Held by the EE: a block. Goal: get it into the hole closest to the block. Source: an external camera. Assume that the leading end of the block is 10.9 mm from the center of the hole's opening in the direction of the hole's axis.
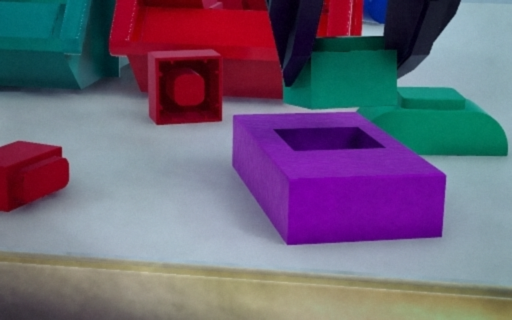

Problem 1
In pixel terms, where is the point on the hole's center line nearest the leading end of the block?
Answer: [328, 107]

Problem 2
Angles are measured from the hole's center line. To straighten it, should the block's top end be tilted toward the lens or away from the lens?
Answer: Toward the lens, 7 degrees.

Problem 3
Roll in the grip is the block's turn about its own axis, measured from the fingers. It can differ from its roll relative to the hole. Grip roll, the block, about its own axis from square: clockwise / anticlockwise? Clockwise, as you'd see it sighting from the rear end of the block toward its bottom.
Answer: anticlockwise

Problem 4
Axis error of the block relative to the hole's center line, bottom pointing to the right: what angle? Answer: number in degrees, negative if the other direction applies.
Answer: 3

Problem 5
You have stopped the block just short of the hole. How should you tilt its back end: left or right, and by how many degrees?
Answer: Right, 3°

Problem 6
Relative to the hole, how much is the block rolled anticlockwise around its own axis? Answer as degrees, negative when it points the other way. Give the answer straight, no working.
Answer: 4

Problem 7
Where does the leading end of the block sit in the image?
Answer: [338, 104]

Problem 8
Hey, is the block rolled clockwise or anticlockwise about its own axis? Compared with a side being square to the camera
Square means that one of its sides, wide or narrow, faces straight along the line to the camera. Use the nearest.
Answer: anticlockwise

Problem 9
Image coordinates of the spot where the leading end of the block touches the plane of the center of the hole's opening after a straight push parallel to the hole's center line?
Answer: [337, 134]

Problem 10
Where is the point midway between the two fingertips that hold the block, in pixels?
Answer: [335, 85]

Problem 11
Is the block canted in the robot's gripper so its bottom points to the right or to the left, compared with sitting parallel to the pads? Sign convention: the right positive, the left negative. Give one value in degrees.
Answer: 0

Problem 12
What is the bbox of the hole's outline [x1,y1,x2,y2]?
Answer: [272, 126, 386, 151]

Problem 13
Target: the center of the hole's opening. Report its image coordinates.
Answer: [327, 138]

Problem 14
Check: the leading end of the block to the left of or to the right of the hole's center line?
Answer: right

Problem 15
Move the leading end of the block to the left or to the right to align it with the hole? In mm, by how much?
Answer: left, 3.3 mm

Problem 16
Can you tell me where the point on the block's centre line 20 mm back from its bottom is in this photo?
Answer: [337, 46]

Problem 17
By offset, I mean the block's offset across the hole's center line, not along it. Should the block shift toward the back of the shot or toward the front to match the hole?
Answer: Toward the front

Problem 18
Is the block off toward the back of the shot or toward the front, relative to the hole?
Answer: Toward the back

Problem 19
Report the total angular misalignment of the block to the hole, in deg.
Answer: 7°
